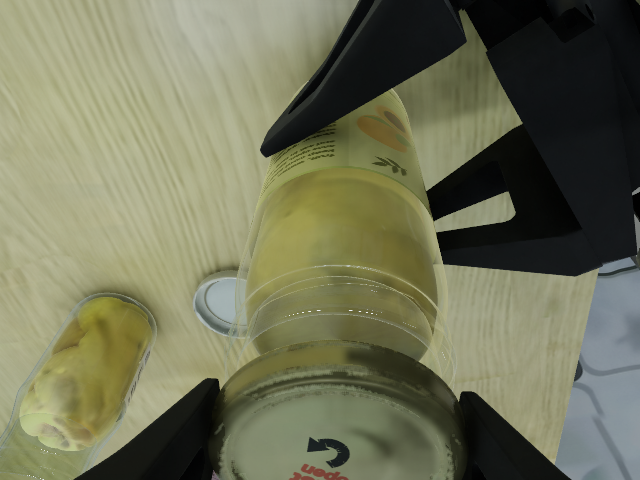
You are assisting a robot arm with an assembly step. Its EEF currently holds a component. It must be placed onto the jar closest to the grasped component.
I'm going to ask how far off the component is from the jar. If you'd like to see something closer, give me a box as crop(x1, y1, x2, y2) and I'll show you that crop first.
crop(190, 110, 560, 480)
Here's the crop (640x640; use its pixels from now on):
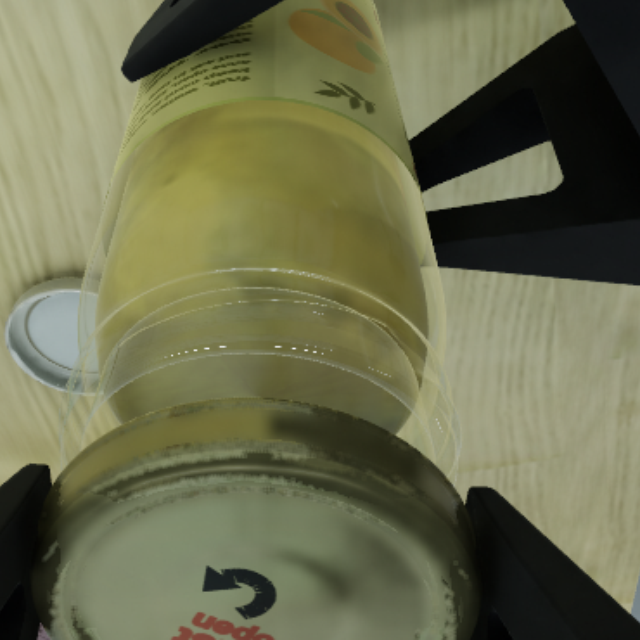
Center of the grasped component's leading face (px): (253, 557)
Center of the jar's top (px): (256, 482)
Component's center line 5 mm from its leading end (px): (253, 591)
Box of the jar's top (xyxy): [59, 341, 457, 585]
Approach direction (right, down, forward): [0.05, -0.61, 0.79]
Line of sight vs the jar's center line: 55°
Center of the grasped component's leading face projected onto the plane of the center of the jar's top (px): (254, 526)
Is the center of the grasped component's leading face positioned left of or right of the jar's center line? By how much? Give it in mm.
0.0 mm
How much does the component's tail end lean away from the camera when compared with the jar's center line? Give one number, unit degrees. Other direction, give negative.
-7
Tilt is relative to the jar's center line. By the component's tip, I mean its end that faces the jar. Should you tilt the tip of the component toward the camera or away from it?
toward
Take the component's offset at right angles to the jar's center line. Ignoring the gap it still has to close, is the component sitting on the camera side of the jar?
No
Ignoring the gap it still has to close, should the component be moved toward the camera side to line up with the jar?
Yes
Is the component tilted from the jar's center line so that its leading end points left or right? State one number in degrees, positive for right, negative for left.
0
